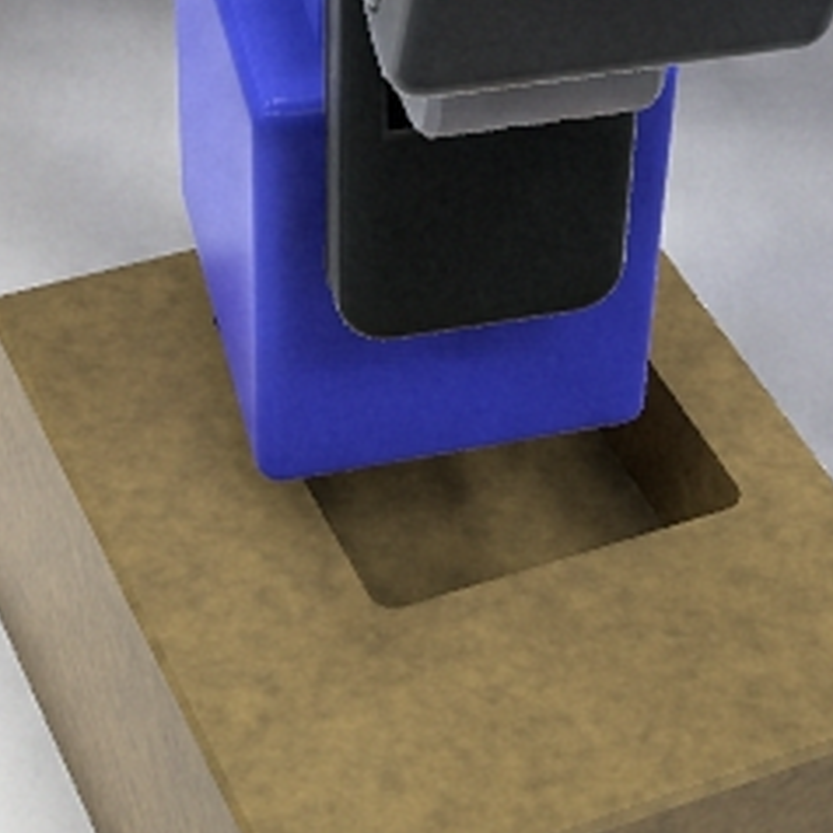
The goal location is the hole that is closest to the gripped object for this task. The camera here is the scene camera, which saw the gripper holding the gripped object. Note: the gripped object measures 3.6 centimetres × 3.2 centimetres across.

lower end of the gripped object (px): (405, 307)
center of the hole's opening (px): (472, 404)
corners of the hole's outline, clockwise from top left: (207, 310), (552, 223), (749, 502), (379, 614)
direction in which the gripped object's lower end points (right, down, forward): [-0.07, 0.76, 0.65]
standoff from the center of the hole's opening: 3.1 mm
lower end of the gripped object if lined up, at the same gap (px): (475, 377)
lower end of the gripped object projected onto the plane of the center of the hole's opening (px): (403, 334)

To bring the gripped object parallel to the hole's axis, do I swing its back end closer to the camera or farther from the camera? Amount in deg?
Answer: farther, 2°

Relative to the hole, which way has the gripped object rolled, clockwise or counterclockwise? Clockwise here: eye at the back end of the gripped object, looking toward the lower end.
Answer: clockwise

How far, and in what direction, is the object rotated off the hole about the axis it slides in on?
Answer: 10 degrees clockwise

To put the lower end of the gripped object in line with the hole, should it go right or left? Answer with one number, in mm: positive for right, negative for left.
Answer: 6.3

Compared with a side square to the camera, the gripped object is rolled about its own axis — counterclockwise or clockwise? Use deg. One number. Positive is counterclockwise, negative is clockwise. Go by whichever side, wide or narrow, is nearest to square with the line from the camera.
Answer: 15

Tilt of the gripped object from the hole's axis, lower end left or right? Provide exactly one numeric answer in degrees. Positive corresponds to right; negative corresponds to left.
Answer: 2

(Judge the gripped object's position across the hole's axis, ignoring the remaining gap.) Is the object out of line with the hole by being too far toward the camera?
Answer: No

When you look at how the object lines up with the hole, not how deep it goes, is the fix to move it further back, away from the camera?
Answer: No
